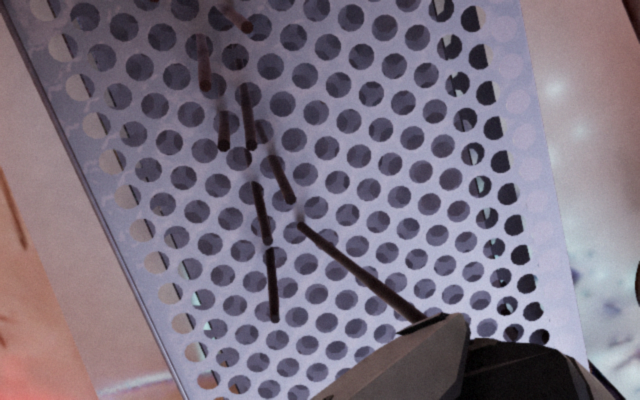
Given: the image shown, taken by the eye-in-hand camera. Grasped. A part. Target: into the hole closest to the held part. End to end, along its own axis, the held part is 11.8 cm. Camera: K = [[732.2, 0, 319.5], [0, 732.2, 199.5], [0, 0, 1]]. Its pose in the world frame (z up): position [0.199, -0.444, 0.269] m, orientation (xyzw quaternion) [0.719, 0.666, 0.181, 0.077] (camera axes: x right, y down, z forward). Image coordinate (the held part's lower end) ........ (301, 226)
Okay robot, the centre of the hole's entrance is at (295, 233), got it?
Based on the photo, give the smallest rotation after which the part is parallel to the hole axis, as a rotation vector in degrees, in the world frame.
[7, 11, 0]
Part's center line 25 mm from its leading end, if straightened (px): (312, 259)
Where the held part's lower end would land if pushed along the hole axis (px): (301, 225)

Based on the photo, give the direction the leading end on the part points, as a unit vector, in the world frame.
[0.19, -0.12, -0.97]
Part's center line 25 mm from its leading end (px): (321, 242)

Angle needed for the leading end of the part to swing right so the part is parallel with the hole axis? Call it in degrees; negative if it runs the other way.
9

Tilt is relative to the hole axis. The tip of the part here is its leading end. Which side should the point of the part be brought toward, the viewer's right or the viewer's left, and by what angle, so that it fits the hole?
The viewer's right, 9°

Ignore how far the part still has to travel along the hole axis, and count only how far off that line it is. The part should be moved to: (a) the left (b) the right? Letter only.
a
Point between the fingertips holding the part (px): (443, 306)

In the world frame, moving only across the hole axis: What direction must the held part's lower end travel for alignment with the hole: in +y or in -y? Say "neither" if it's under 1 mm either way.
-y

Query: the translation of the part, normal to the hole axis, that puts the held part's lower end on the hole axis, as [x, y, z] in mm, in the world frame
[2.5, -2.0, 0.0]

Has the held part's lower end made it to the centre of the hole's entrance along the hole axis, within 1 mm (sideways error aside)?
Yes
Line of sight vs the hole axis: 24°

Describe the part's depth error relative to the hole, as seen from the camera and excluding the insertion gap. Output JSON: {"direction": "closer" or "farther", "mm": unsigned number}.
{"direction": "closer", "mm": 1.9}

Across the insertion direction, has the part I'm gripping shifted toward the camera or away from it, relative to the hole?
It has shifted toward the camera.

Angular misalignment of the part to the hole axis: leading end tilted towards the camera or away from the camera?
Away

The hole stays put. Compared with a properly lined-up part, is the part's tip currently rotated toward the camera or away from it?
The tip is rotated 9° away from the camera.
